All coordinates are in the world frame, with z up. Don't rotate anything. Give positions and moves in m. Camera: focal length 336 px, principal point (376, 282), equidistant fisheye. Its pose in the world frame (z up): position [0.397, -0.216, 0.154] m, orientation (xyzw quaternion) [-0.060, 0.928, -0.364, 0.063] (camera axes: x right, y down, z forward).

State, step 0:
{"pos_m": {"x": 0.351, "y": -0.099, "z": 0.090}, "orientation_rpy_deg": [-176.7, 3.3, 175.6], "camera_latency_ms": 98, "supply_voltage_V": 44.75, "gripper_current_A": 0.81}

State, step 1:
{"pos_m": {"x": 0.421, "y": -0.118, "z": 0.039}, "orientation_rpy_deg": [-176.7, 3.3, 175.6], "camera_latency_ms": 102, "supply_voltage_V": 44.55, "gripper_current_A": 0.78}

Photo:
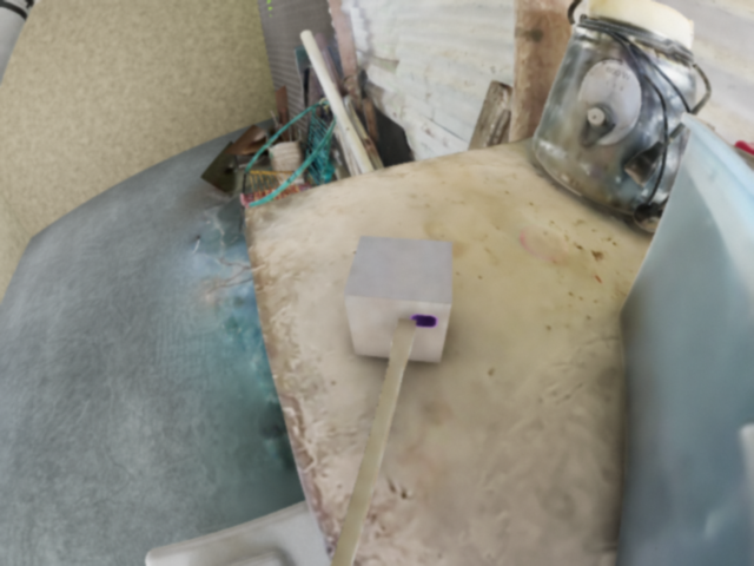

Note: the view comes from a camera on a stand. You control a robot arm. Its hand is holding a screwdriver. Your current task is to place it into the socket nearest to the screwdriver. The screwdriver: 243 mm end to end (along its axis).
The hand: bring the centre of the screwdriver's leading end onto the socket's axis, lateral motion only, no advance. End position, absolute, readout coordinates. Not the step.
{"x": 0.414, "y": -0.118, "z": 0.037}
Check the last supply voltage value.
44.55 V
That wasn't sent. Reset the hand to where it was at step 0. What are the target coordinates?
{"x": 0.351, "y": -0.099, "z": 0.090}
